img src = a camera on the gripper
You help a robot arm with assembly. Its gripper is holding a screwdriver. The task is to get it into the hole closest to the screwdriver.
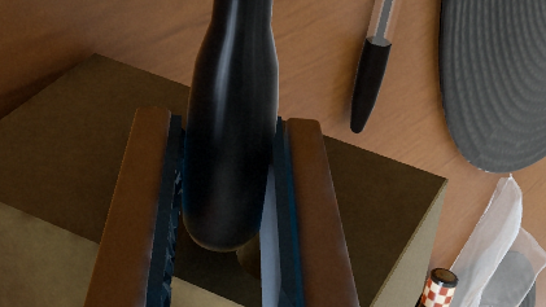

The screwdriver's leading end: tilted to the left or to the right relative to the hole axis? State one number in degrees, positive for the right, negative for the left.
0
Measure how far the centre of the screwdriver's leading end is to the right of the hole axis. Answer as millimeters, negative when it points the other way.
-11.3
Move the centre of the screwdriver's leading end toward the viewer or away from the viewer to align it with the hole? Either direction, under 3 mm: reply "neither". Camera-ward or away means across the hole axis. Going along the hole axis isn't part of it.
neither
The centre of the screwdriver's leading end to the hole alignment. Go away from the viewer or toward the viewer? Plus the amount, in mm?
Toward, 0.2 mm
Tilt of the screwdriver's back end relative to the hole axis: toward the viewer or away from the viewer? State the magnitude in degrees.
Away, 1°
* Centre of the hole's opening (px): (280, 254)
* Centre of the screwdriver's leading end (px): (220, 235)
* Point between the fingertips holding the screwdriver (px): (224, 161)
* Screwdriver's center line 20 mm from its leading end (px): (229, 145)
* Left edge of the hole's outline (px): (236, 249)
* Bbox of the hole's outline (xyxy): [237, 226, 323, 285]
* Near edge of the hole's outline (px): (278, 285)
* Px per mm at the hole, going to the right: 5.4
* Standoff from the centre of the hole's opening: 2.8 mm
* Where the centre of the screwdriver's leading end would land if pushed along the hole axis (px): (219, 247)
